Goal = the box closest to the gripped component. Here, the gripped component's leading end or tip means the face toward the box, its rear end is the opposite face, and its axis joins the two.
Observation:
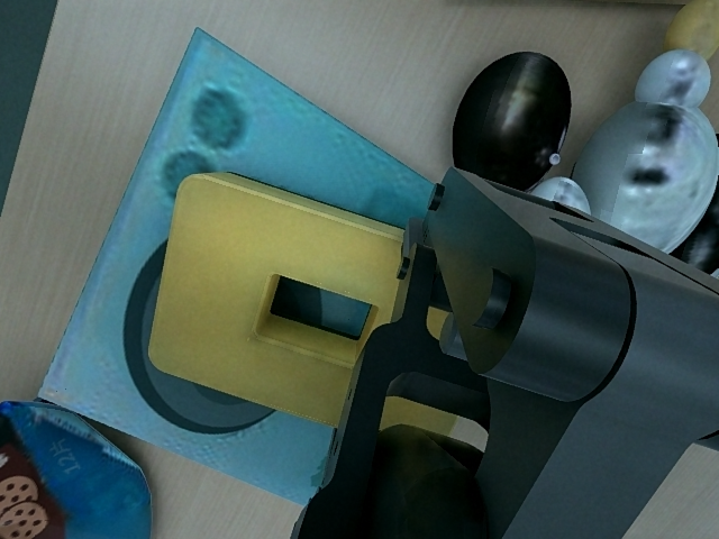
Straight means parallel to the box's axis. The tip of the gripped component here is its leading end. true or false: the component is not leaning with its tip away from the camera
false
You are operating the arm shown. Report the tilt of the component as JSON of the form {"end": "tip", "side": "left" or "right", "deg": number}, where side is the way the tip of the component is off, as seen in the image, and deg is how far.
{"end": "tip", "side": "right", "deg": 6}
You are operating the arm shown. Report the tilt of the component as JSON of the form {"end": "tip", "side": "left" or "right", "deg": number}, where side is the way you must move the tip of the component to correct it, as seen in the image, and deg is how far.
{"end": "tip", "side": "left", "deg": 6}
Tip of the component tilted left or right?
Right
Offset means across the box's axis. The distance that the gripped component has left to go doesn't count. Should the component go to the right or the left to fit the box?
It should go to the left.
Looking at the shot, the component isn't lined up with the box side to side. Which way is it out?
Right
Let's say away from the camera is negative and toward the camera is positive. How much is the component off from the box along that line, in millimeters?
+17.5 mm
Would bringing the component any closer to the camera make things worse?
Yes
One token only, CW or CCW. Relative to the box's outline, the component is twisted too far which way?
CCW
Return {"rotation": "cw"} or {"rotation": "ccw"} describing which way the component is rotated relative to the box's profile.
{"rotation": "ccw"}
